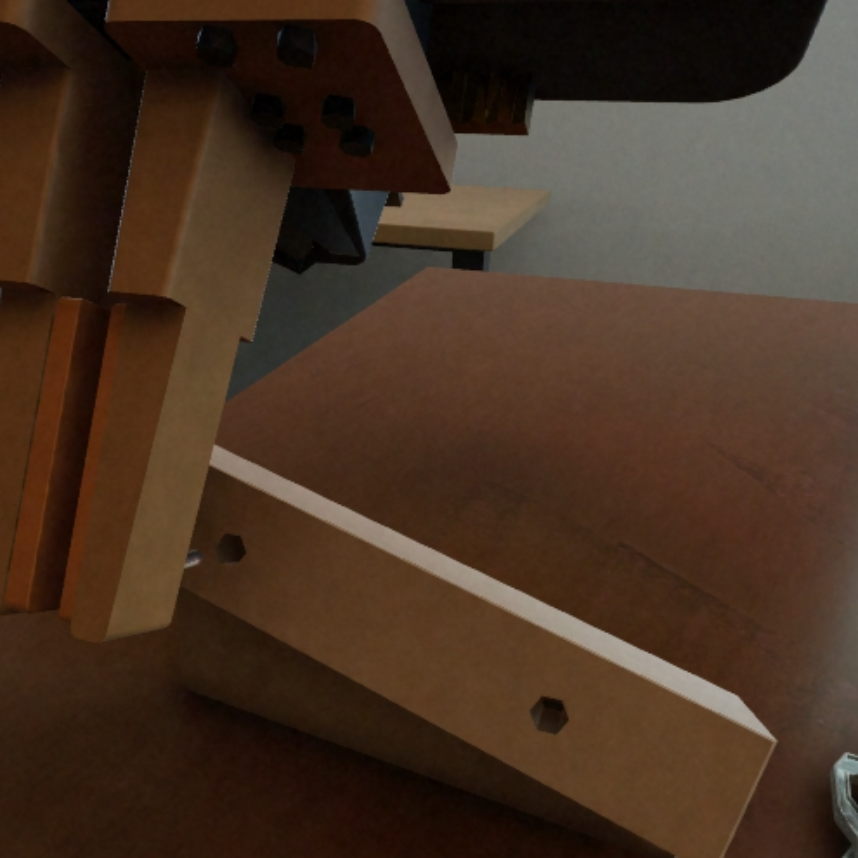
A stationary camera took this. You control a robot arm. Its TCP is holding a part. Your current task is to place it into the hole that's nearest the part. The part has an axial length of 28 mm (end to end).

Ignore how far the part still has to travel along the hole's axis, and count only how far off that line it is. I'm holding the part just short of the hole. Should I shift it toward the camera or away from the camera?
I should shift it away from the camera.
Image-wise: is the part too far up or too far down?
Too far down
